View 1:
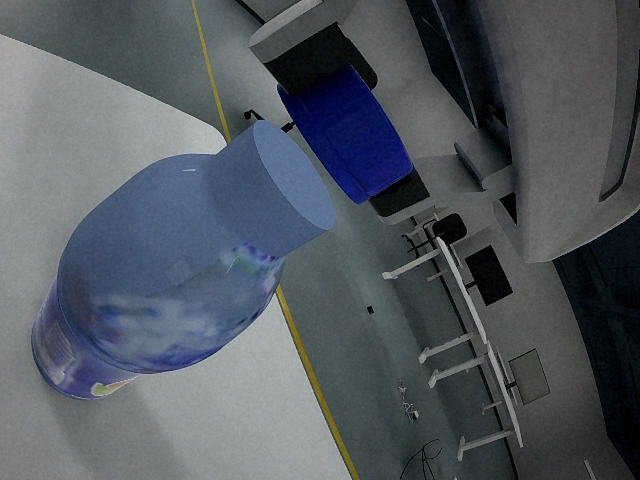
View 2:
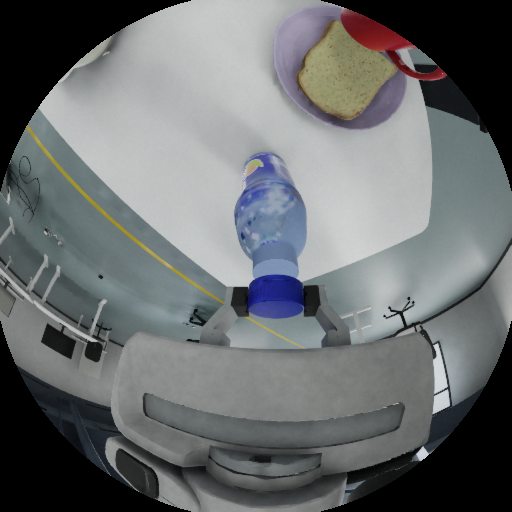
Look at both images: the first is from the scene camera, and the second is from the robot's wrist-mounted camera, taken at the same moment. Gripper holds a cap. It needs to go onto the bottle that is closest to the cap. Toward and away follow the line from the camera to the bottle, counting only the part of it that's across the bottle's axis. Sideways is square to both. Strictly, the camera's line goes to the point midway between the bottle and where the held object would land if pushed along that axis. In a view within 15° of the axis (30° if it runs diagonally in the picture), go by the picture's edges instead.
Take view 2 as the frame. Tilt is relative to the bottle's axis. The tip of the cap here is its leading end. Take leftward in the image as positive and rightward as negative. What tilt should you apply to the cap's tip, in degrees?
4°
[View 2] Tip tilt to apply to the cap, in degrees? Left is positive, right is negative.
+4°
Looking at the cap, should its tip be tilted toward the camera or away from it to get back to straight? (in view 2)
away
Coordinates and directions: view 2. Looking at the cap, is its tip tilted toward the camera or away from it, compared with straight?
toward
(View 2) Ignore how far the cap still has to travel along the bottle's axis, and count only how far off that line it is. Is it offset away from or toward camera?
Away
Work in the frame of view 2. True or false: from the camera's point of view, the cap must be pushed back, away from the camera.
False
